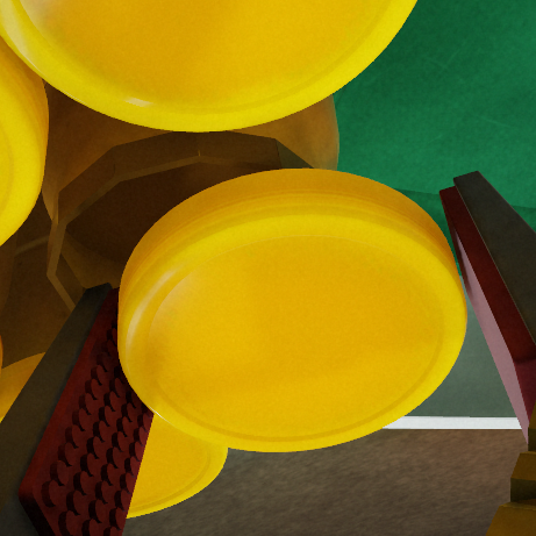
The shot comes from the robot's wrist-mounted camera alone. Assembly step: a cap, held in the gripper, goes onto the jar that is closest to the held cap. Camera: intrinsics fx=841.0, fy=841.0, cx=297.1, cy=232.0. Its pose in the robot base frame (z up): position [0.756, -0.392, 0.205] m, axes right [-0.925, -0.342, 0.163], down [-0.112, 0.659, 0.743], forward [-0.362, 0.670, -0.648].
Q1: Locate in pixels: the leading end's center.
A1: [290, 305]

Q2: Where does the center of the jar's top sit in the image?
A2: [199, 264]

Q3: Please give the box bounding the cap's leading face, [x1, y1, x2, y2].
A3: [119, 168, 455, 411]

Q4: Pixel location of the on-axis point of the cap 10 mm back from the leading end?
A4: [295, 348]

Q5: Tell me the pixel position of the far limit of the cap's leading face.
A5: [300, 410]

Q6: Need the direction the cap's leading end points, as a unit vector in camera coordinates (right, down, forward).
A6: [-0.10, -0.64, 0.76]

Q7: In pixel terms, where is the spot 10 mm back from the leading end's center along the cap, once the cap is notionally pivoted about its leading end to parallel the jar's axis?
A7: [299, 353]

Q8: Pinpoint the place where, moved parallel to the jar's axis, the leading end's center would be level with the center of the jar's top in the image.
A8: [281, 263]

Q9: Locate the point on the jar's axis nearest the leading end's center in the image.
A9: [204, 308]

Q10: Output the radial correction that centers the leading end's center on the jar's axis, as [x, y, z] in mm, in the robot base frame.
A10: [14.8, 2.7, 0.0]

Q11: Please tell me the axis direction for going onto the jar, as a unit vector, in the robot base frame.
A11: [0.00, 0.00, -1.00]

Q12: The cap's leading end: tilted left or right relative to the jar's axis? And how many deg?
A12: 3° right

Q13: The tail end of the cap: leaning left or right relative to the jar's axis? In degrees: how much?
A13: 3° left

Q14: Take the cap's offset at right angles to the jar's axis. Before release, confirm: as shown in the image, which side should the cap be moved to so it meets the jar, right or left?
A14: Left

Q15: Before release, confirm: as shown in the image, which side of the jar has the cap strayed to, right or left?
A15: Right

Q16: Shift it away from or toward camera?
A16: Toward

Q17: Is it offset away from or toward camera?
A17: Away

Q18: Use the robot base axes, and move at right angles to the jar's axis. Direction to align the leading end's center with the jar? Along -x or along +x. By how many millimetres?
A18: 14.8 mm +x

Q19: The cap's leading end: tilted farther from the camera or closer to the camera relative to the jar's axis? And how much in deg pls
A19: 9° farther

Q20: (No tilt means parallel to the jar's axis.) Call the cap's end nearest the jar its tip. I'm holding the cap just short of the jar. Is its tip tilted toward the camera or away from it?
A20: Away from the camera.

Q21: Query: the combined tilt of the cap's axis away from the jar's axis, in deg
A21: 10
